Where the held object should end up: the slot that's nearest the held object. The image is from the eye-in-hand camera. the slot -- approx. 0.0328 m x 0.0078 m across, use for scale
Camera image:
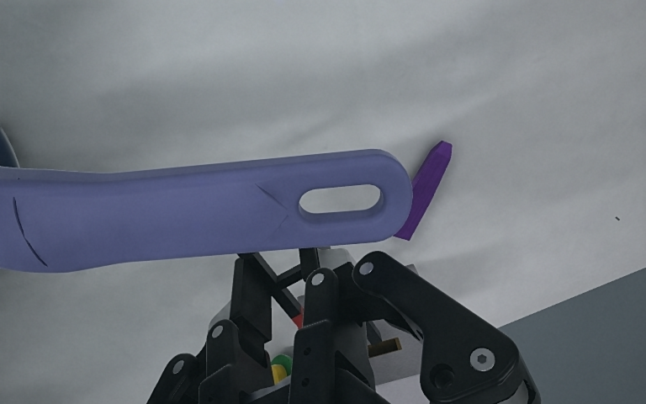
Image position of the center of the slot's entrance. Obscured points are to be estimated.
(367, 351)
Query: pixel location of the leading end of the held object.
(355, 349)
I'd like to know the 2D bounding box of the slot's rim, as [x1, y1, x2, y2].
[338, 338, 398, 365]
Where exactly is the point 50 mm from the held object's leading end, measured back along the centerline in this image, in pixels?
(306, 285)
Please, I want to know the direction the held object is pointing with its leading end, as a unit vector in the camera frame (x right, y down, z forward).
[0.51, 0.77, 0.38]
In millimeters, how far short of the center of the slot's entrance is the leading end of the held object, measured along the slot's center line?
5.6 mm
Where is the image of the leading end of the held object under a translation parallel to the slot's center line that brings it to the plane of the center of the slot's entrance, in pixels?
(357, 356)
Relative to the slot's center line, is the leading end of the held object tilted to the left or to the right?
Right
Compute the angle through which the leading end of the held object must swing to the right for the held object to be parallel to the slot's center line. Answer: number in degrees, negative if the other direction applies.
-14
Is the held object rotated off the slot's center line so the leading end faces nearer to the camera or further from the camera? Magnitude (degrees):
Nearer, 4°
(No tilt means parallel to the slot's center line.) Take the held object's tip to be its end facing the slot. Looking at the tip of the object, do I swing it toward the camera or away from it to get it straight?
Away
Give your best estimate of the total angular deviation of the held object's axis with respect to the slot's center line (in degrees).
14°
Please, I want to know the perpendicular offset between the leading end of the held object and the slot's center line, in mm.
5.9 mm
